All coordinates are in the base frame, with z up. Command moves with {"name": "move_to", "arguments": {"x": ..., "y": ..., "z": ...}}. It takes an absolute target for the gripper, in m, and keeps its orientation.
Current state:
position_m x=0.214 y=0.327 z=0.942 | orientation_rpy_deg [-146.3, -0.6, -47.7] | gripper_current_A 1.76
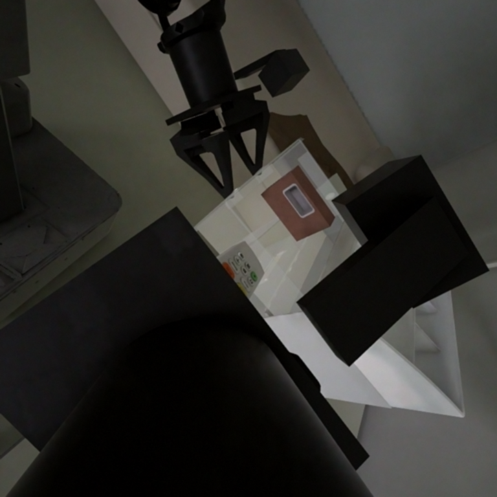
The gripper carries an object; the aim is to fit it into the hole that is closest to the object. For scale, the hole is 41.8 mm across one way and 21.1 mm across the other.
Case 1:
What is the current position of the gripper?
x=0.214 y=0.327 z=0.942

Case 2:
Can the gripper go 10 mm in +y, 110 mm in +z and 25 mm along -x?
{"name": "move_to", "arguments": {"x": 0.189, "y": 0.337, "z": 1.052}}
